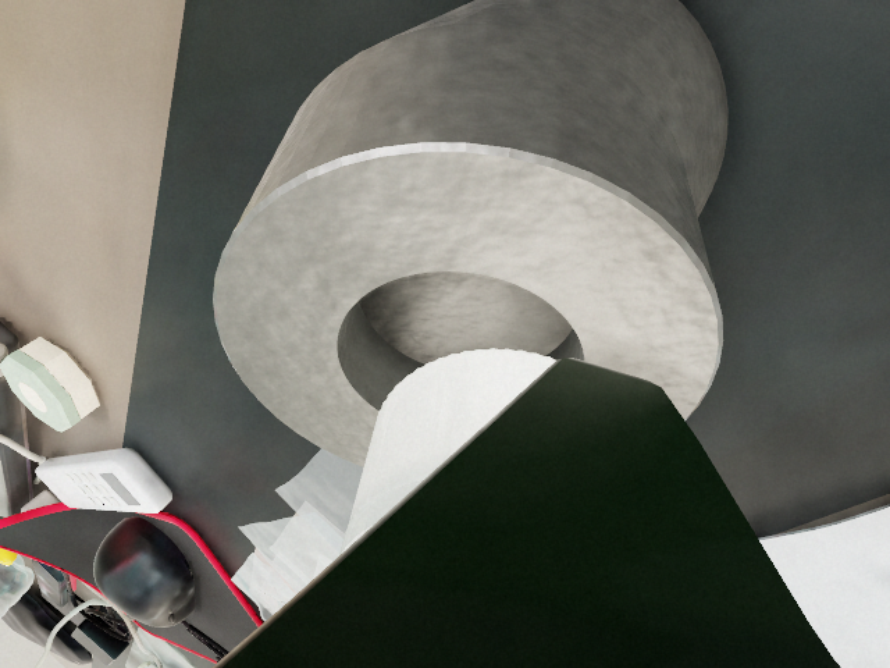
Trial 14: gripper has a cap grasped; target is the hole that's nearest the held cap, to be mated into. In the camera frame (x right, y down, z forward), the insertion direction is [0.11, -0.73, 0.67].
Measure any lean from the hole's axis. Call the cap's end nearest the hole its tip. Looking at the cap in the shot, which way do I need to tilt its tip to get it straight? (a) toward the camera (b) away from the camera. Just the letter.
a
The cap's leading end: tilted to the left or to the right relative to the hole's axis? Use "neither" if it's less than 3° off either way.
neither
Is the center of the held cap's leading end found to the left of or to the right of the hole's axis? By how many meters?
right, 0.006 m
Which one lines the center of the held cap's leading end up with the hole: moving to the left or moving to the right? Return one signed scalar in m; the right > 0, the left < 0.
-0.006
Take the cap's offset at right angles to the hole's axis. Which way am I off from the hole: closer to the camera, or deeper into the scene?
Deeper into the scene.
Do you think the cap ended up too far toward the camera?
No
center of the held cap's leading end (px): [500, 438]
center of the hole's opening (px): [458, 366]
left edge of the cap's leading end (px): [374, 425]
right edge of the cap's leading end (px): [628, 450]
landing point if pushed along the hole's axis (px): [503, 382]
